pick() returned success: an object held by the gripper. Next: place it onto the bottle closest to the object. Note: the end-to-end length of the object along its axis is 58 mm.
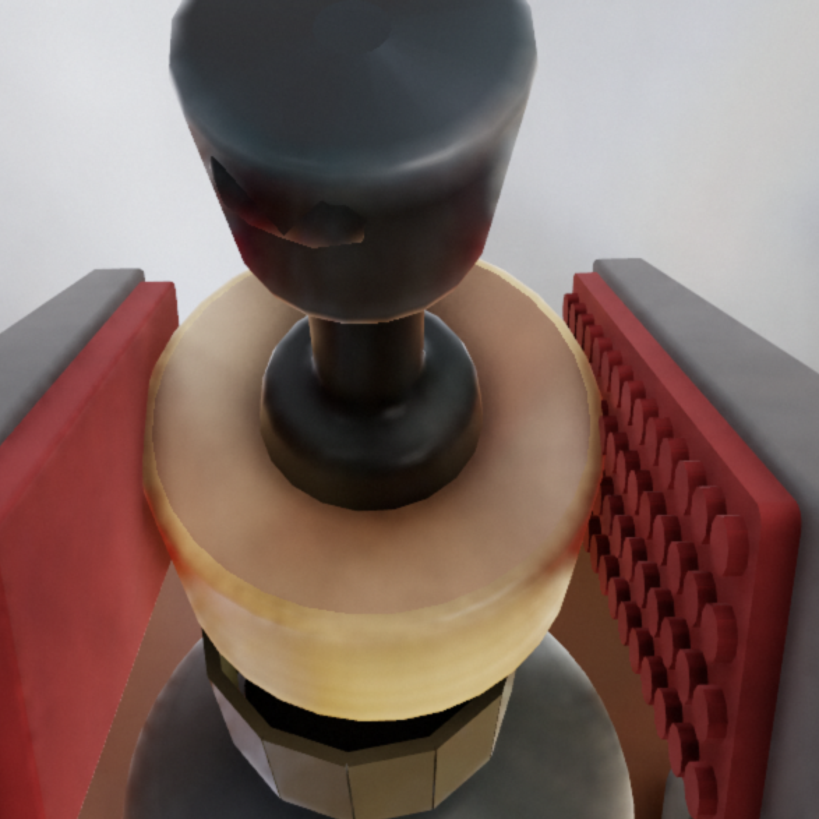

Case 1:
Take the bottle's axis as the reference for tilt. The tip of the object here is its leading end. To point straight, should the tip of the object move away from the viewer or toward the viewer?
toward

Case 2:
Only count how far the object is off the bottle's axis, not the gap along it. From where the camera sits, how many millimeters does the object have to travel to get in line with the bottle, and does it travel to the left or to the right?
2.1 mm, to the left

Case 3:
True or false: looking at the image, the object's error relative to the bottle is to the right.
True

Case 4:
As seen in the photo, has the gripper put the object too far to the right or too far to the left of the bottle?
It has put it too far to the right.

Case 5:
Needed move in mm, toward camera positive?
5.2 mm

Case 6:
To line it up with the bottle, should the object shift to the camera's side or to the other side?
the camera's side

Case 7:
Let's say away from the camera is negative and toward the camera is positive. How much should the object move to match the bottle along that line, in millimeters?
+5.2 mm
